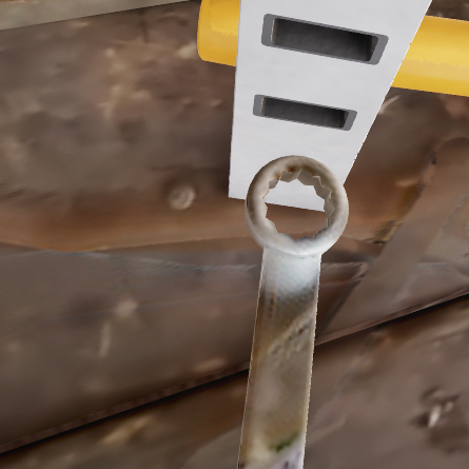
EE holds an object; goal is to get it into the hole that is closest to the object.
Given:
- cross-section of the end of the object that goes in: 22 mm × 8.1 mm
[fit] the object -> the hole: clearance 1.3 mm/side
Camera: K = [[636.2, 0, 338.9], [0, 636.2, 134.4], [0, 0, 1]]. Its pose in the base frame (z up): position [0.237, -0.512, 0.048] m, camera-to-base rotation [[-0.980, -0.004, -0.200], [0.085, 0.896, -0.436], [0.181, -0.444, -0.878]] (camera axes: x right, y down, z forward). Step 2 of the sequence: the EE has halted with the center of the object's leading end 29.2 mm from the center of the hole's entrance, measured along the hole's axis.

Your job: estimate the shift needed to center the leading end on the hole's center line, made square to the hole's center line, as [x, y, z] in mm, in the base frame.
[-1.3, 0.2, 5.8]

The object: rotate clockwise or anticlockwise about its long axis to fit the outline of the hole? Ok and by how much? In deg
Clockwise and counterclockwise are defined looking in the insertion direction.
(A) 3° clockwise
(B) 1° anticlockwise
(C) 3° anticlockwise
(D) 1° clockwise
C

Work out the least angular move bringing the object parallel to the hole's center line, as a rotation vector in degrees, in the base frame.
[5, -1, -1]

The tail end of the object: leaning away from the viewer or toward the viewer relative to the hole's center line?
away

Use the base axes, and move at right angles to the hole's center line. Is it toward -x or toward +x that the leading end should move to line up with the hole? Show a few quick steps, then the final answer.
Move to the right ≈ 1.7 mm, along [-0.98, 0.18, 0.08]
Move away from the viewer ≈ -5.7 mm, along [-0.08, 0.01, -1.00]
x: 1.7 × -0.98 + -5.7 × -0.08 = -1.2 mm
=> -x

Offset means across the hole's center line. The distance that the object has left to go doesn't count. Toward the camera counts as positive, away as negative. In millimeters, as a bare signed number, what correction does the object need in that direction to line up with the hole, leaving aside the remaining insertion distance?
5.7

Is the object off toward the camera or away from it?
away
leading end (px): [300, 160]
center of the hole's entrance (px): [323, 40]
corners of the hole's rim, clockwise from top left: [273, 17], [379, 36], [369, 62], [270, 44]
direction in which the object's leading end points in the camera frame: [0.10, -0.92, 0.38]
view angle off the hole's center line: 54°
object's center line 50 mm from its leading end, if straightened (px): [268, 401]
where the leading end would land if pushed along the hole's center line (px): [314, 53]
